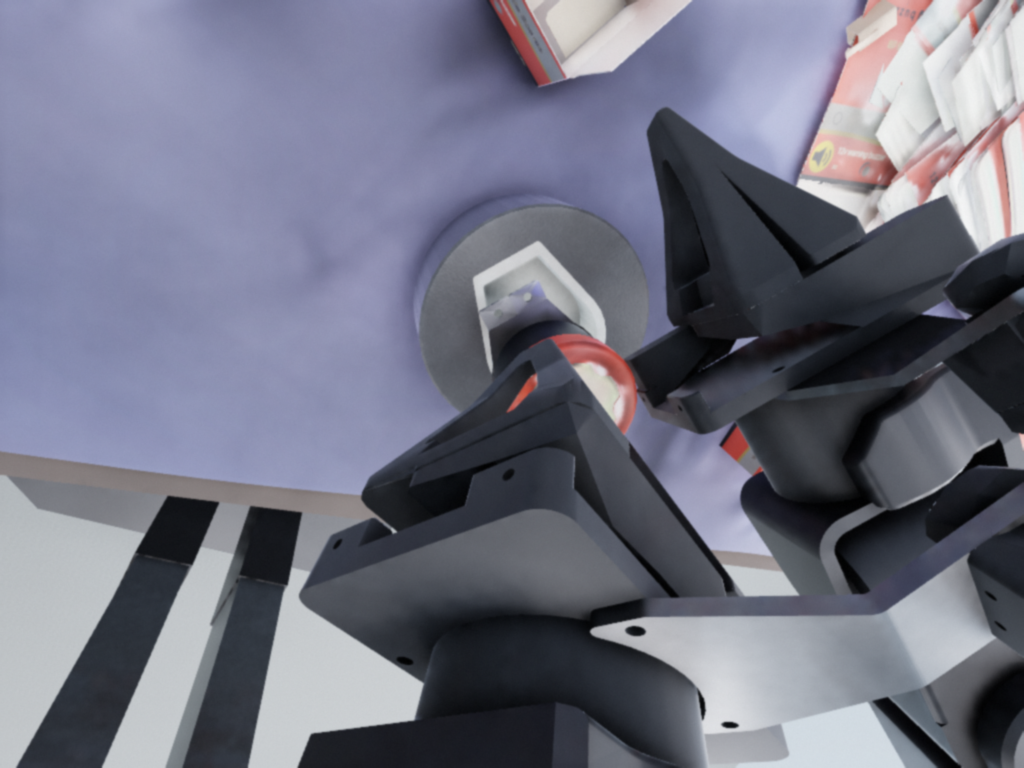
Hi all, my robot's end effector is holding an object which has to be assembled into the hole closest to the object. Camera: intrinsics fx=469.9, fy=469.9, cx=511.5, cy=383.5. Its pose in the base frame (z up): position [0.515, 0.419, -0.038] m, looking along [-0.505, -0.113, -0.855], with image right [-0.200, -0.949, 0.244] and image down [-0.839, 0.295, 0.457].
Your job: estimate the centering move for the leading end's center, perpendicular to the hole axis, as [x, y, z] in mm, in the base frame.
[-0.7, -9.2, 0.0]
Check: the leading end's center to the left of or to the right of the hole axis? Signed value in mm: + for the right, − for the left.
-9.2
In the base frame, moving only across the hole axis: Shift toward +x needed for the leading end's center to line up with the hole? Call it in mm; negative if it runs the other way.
-0.7
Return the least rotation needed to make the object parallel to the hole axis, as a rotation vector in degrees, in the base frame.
[2, -6, 0]
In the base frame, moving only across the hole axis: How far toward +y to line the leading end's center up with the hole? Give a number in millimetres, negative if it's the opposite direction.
-9.2
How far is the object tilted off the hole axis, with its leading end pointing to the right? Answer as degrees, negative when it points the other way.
3.5
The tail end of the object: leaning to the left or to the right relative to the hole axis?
Left
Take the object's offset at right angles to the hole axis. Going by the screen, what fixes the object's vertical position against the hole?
Bring it higher
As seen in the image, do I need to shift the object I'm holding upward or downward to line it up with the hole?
upward
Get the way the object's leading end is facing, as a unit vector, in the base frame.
[-0.10, -0.04, -0.99]
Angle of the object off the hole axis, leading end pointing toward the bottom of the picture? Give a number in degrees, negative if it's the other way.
5.4
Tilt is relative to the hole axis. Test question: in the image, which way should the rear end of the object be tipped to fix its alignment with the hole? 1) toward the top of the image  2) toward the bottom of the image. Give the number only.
2
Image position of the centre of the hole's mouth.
(540, 330)
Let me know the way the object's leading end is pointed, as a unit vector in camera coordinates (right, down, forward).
[-0.18, -0.38, 0.91]
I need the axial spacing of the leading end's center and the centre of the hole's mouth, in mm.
30.0
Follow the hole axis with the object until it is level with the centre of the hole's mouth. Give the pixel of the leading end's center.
(522, 334)
